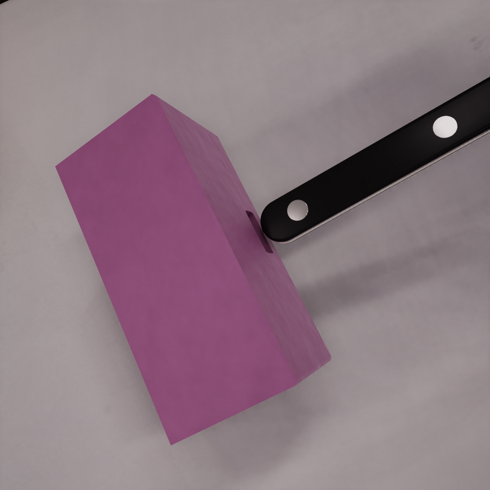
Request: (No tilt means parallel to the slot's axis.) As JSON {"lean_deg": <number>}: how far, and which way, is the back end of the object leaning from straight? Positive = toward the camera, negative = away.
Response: {"lean_deg": -3}

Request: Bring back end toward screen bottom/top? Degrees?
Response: Toward screen top, 2°

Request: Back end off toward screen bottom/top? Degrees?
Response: Toward screen bottom, 2°

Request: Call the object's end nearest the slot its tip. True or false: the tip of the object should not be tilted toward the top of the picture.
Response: True

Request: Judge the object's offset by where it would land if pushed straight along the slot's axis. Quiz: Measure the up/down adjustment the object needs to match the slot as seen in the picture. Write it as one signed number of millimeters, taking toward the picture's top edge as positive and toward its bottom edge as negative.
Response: +1 mm

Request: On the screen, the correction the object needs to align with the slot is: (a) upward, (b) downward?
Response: (a) upward
